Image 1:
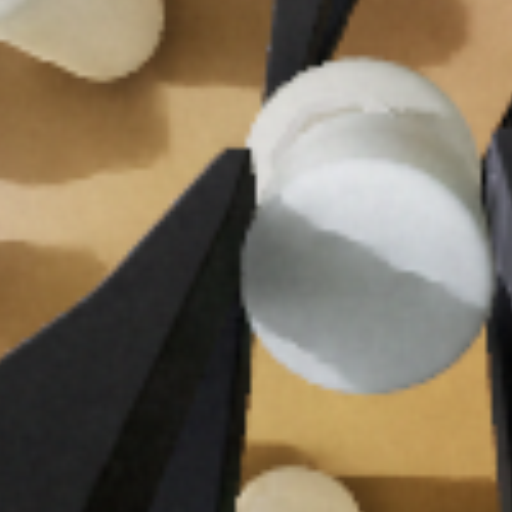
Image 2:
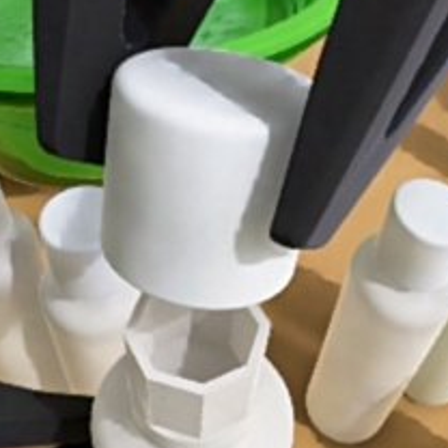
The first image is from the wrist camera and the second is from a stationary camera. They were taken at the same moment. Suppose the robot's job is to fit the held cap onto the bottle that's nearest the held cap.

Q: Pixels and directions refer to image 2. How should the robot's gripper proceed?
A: Tilt the held cap's back end 7 deg left and 15 deg towards the camera, pivoting on its leading end. Shift the held cap 6.5 mm towards the camera. Then guide it straight on.
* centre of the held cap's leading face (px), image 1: (371, 216)
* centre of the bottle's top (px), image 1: (348, 171)
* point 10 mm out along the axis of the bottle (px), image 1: (343, 168)
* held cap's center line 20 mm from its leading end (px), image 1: (367, 275)
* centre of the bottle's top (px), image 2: (196, 327)
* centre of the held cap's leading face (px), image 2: (197, 246)
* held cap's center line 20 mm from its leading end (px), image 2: (223, 103)
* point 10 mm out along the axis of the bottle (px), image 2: (197, 283)
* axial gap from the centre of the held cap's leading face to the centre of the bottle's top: 9.4 mm
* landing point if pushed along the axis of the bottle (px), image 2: (196, 289)
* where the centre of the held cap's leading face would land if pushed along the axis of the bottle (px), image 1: (374, 215)
